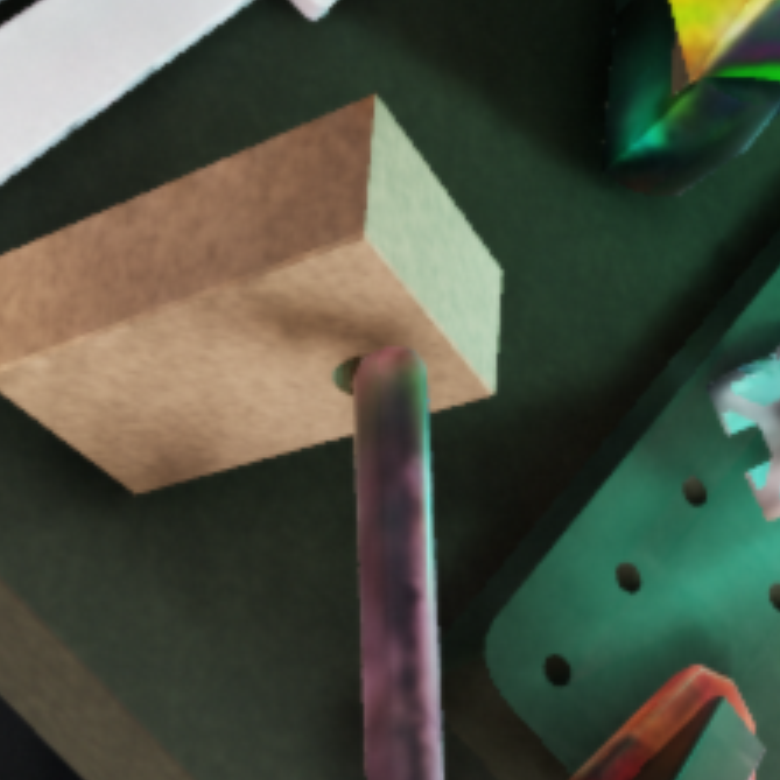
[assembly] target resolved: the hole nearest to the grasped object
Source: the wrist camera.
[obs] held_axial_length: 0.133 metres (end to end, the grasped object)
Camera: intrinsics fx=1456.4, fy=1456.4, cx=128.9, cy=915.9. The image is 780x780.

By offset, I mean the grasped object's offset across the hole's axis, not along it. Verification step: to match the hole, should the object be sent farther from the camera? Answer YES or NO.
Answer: YES
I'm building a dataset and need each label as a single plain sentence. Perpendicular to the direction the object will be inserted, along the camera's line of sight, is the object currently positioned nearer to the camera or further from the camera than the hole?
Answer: It is positioned nearer to the camera.
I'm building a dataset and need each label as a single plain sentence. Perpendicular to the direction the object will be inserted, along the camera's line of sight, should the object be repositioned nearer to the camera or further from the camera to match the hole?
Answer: It should be repositioned further from the camera.
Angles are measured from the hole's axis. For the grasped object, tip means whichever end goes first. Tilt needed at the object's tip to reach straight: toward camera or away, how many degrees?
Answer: Away, 5°
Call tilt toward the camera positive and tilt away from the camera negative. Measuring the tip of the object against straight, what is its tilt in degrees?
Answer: +5°
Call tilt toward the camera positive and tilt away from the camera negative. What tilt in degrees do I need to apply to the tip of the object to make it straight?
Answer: -5°
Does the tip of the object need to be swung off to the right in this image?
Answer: Yes.
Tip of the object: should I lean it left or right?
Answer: Right.
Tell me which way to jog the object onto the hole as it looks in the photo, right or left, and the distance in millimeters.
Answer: Left, 2 millimeters
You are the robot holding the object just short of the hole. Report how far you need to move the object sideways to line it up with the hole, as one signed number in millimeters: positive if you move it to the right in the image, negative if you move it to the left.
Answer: -2 mm
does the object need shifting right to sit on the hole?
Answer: no
